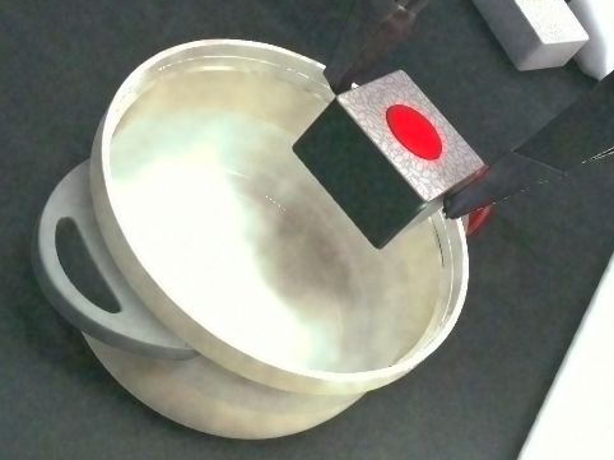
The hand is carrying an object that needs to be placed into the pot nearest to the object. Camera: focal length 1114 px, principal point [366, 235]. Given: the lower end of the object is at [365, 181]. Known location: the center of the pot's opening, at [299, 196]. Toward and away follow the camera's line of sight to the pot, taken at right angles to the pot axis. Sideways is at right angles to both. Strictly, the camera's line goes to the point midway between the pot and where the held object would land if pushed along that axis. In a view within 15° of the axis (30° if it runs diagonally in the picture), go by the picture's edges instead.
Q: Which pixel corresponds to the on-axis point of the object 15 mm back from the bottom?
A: [398, 148]
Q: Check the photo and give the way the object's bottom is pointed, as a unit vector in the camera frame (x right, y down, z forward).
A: [-0.59, 0.57, 0.57]
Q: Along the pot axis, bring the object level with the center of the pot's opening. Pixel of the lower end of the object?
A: [337, 213]
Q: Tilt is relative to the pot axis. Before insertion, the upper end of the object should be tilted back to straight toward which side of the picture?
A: Left
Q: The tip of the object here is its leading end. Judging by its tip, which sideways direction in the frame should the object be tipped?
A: Right
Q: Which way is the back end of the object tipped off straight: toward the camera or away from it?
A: The back end is tipped away from the camera.
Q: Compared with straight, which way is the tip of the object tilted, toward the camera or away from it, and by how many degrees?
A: Toward the camera, 8°
